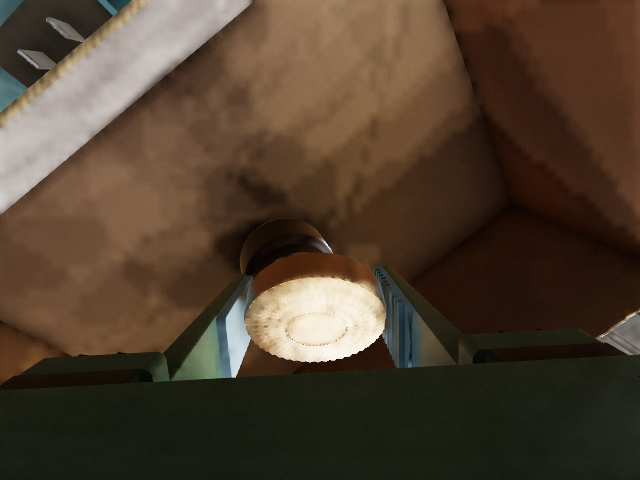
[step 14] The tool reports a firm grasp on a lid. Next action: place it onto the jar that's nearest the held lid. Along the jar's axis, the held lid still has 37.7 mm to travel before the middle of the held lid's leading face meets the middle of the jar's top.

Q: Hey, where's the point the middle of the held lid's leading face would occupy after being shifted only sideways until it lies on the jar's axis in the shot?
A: [318, 339]
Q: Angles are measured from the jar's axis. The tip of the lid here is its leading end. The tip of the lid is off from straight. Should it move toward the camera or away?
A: away
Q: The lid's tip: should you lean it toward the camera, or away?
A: away
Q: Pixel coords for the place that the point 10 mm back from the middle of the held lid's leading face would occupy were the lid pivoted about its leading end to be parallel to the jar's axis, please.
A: [322, 316]
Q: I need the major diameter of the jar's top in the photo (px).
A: 87 px
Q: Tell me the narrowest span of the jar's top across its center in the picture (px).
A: 69 px
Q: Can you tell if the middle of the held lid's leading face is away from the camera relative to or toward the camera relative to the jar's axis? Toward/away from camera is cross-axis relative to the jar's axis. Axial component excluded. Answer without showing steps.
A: Toward
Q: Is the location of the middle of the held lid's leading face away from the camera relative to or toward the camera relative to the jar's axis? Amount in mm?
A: Toward, 20.3 mm
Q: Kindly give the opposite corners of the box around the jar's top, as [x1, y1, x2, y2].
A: [254, 252, 338, 324]
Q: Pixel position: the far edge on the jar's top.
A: [311, 320]
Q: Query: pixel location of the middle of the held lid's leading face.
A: [315, 301]
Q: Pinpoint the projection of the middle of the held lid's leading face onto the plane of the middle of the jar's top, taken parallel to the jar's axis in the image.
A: [294, 256]
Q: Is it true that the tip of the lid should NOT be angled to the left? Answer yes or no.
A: no
